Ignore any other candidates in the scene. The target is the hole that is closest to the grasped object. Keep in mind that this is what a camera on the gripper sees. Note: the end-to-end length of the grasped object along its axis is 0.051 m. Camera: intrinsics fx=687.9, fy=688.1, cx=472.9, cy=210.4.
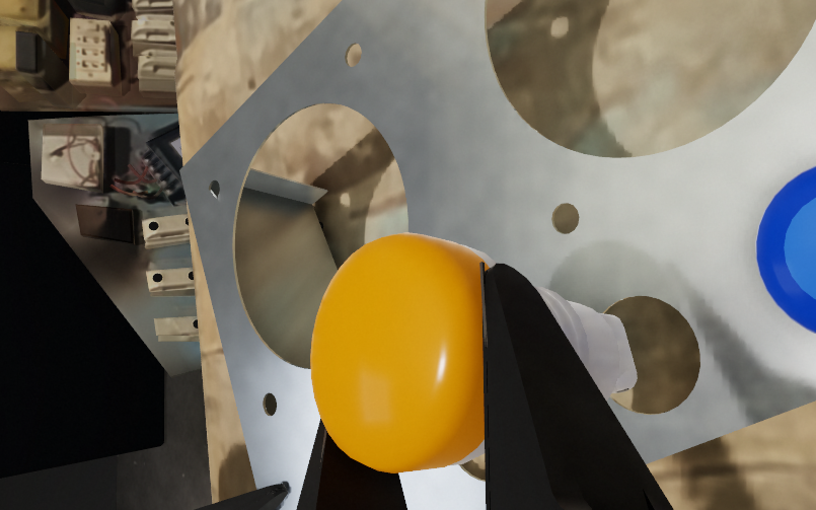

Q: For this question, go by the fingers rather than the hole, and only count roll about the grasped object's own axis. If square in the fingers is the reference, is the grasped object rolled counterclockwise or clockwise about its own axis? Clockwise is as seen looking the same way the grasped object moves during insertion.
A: Clockwise

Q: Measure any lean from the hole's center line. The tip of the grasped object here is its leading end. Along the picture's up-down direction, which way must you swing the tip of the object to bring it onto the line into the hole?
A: Upward

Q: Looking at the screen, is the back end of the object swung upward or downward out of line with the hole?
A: upward

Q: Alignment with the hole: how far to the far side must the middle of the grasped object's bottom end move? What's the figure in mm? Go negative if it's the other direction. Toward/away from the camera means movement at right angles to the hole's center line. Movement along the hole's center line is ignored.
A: -0.2

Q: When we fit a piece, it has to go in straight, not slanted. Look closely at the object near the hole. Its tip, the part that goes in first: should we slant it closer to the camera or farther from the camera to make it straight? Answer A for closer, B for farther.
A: B

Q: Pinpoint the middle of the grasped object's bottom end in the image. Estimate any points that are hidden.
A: [598, 361]

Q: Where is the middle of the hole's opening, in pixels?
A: [642, 354]

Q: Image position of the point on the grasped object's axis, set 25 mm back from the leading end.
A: [505, 355]

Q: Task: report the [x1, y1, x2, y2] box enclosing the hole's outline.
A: [590, 295, 700, 414]

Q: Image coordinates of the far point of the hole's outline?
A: [591, 365]

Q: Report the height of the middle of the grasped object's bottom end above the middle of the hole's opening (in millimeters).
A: 17.2

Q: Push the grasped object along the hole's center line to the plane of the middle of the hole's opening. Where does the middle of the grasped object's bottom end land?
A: [640, 352]
